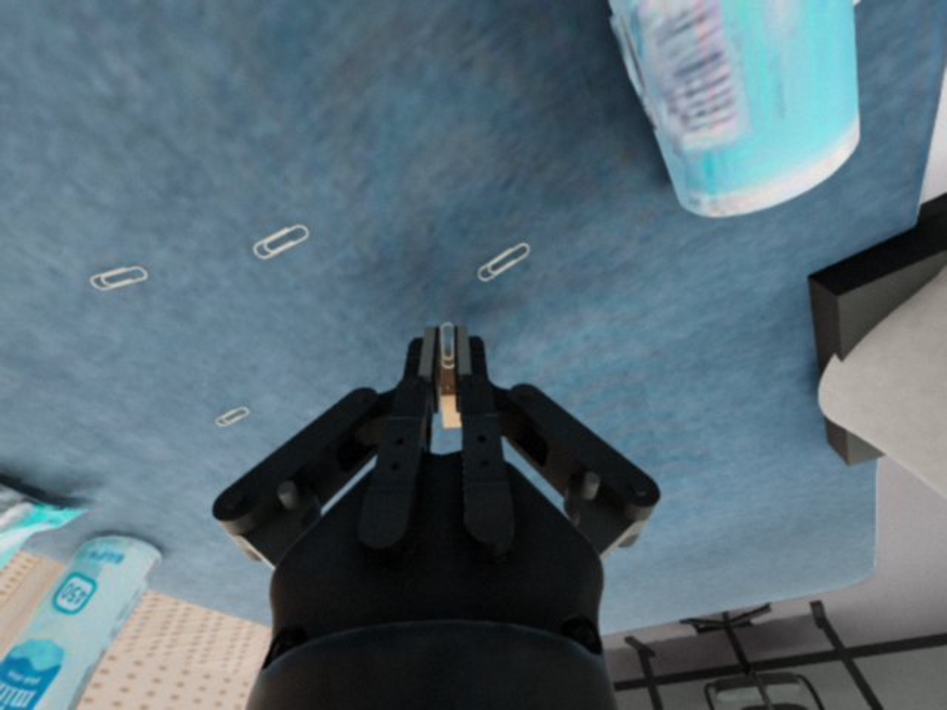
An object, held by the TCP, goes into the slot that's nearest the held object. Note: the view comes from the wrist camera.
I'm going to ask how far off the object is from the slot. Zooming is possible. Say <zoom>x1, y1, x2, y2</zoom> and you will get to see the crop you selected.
<zoom>370, 290, 520, 440</zoom>
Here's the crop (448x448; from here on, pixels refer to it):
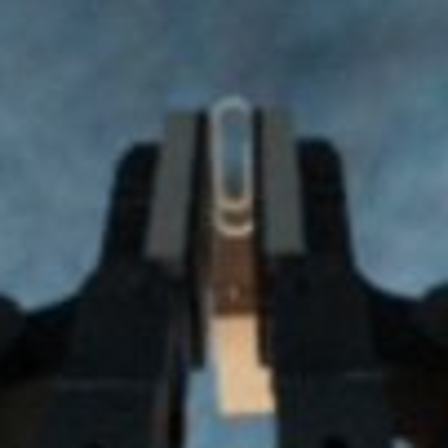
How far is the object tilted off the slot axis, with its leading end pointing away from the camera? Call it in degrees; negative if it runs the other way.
2
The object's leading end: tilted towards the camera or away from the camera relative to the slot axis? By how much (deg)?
away, 2 degrees
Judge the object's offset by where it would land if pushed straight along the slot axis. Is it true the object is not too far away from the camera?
No
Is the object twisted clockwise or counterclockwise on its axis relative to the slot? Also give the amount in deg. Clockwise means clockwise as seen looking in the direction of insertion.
Hard to tell from this view: probably between 25 degrees clockwise and 9 degrees counterclockwise. A closer look or another angle would help.
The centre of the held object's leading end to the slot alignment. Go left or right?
right
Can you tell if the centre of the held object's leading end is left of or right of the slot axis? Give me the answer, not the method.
left
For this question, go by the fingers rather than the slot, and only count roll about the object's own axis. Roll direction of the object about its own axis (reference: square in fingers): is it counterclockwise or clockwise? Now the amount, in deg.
Unclear from this view: probably between 26 degrees clockwise and 7 degrees counterclockwise. A closer look or another angle would help.
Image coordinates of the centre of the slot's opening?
(258,291)
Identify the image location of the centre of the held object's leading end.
(237,233)
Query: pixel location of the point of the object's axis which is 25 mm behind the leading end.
(230,118)
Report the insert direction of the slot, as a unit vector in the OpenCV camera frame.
[0.01, 0.77, 0.64]
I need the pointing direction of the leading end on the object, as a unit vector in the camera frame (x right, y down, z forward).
[0.00, 0.75, 0.66]
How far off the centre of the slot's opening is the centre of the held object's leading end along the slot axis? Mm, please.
9.6 mm
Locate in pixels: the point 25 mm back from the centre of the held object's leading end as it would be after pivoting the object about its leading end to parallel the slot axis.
(228,115)
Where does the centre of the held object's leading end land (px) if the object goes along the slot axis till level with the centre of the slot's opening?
(239,274)
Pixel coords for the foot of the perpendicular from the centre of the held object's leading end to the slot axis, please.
(255,250)
